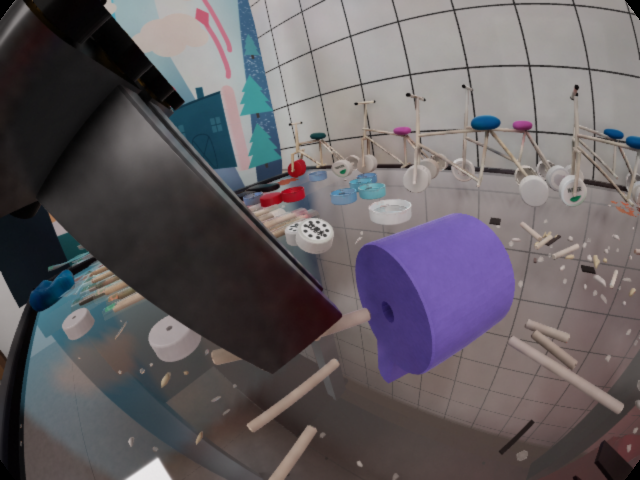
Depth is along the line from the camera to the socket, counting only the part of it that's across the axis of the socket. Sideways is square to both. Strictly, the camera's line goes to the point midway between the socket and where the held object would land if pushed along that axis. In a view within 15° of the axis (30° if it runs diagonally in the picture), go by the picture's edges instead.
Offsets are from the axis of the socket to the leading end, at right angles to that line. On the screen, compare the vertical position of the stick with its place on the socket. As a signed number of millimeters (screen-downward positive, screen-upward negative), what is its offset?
-2 mm
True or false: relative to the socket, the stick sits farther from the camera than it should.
True
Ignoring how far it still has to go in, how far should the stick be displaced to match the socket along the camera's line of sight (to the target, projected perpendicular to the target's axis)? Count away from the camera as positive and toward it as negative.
-2 mm
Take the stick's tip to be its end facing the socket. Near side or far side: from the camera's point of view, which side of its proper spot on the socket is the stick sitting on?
Far side
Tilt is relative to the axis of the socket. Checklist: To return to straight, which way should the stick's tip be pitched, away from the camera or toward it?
The tip should be pitched 3° toward the camera.
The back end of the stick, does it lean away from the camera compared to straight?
No
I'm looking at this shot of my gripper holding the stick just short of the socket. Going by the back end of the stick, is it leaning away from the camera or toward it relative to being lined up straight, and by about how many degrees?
Toward the camera, 3°
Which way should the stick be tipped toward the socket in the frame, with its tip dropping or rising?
rising
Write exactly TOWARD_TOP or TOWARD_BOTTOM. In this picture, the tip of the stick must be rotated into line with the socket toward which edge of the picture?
TOWARD_TOP
